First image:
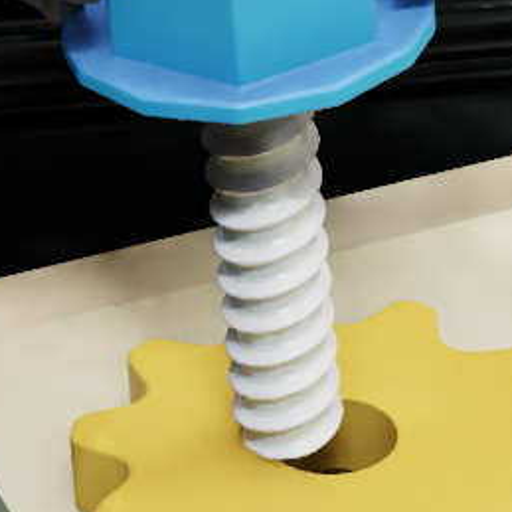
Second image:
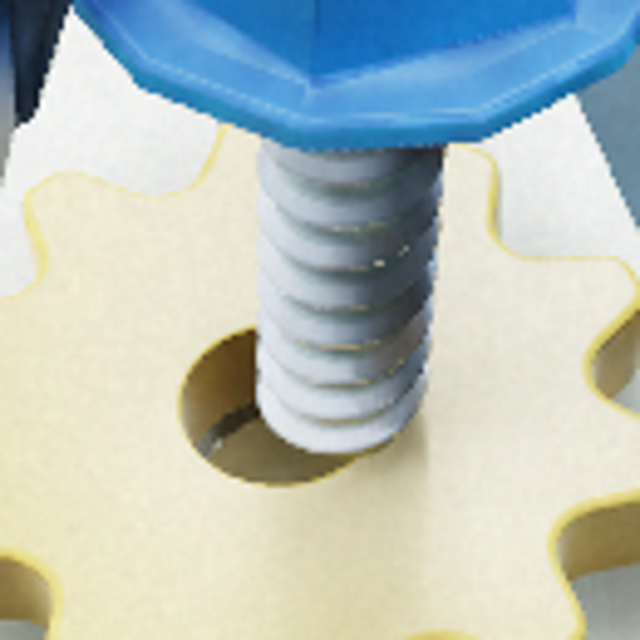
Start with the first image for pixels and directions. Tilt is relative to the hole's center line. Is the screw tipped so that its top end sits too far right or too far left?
left
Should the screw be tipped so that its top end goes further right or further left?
right
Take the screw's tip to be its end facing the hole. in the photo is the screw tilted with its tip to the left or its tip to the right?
right
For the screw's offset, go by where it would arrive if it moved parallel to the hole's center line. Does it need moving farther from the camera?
Yes.
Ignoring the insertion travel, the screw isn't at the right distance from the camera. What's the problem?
It's too close to the camera.
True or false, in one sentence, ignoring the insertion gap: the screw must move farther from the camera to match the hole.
True, it must move farther from the camera.
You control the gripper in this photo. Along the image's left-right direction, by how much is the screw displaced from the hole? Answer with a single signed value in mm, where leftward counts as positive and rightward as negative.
+4 mm
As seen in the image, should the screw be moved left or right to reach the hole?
Right
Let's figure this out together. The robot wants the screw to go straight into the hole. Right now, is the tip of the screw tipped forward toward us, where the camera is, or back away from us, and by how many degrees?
Back away from us, 2 degrees.
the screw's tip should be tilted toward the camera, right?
yes
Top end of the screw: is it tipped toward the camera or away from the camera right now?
toward
